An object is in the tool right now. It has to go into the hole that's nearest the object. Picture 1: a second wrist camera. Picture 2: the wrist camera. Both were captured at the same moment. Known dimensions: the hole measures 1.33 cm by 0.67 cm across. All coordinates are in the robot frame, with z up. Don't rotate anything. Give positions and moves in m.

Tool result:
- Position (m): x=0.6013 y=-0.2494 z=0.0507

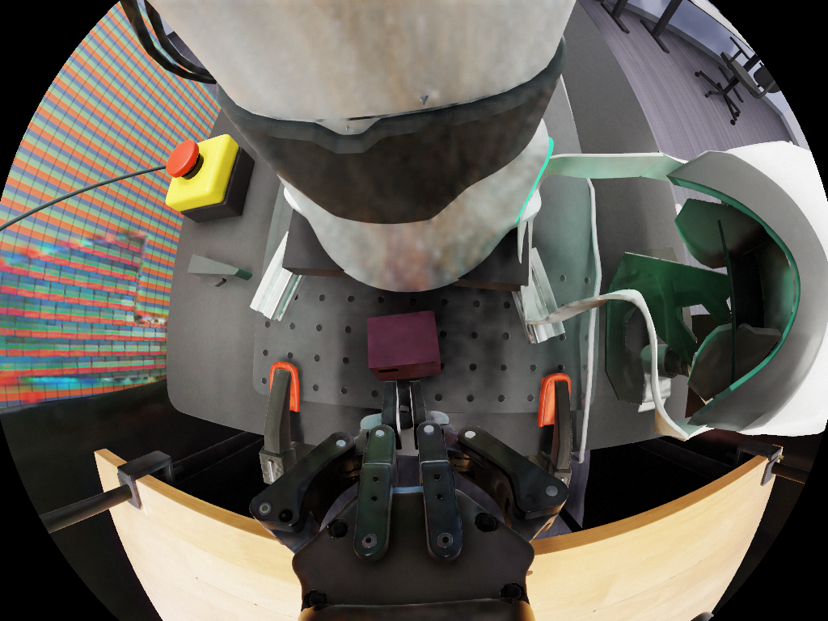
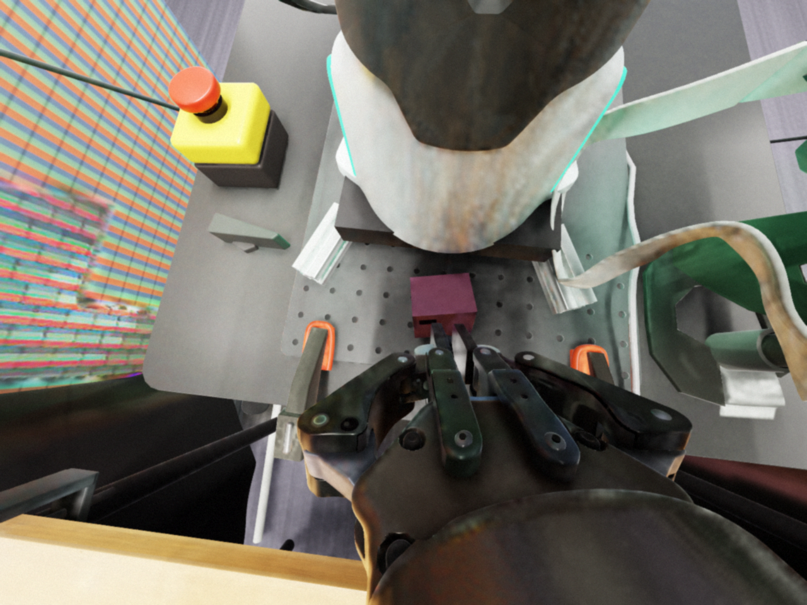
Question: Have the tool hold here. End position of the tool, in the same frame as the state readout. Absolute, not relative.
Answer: x=0.6013 y=-0.2494 z=0.0507
